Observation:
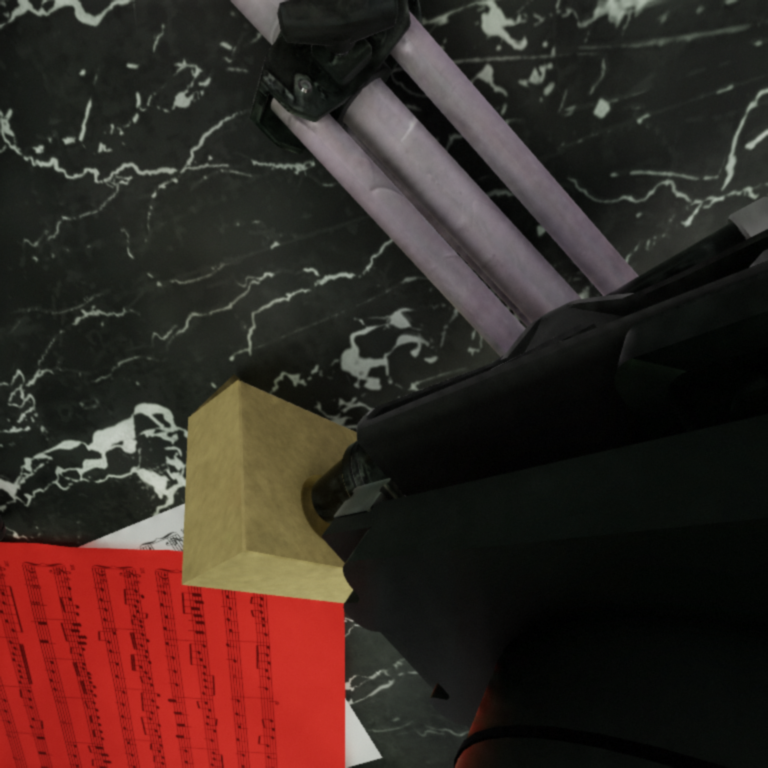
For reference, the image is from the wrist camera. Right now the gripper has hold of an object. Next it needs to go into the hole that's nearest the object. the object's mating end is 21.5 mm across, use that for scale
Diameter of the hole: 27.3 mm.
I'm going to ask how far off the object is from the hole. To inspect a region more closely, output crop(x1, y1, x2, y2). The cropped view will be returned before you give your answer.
crop(250, 410, 410, 570)
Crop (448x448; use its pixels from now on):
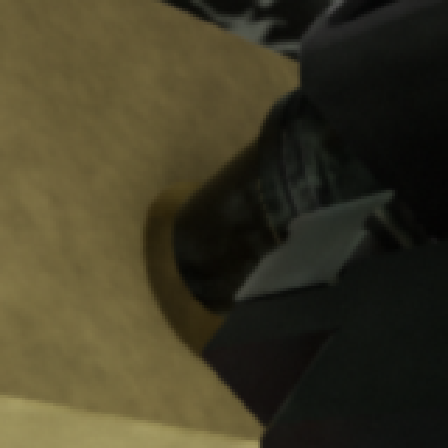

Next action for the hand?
Swing the object's back end 5° to the far side, pivoting on its leading end. Shift the object 2 mm toward the bottom of the picture. Then slide it straight in.

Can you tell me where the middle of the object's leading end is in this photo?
(215, 257)

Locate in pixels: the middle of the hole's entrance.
(217, 274)

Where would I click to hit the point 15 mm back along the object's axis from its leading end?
(294, 219)

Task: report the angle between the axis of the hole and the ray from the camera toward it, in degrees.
52

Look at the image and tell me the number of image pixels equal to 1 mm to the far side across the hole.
4.6

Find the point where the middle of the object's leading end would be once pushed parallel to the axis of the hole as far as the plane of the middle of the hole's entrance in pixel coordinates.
(207, 262)

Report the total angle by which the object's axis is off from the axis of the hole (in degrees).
5
